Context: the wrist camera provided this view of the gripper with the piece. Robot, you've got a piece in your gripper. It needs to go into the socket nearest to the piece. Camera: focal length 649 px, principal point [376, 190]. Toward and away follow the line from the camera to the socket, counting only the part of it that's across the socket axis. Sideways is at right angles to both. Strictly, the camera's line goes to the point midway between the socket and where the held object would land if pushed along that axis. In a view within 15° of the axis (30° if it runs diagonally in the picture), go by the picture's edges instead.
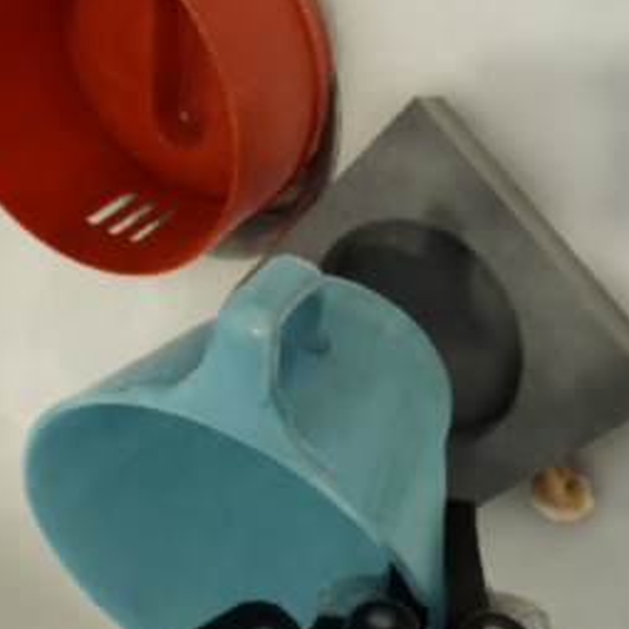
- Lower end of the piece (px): [339, 368]
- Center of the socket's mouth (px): [405, 336]
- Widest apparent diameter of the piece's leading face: 232 px
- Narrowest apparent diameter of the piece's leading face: 159 px
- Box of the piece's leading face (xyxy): [238, 270, 451, 454]
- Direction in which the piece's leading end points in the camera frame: [0.35, -0.44, 0.83]
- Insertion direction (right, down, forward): [0.49, -0.13, 0.86]
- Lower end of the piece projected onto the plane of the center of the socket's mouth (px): [373, 345]
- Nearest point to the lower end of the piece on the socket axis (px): [372, 360]
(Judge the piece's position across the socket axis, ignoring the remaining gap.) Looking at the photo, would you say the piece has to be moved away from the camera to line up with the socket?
No
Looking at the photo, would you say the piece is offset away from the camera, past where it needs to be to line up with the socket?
Yes
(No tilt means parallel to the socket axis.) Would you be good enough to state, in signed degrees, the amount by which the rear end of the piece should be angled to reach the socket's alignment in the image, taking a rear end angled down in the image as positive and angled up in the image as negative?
-19°
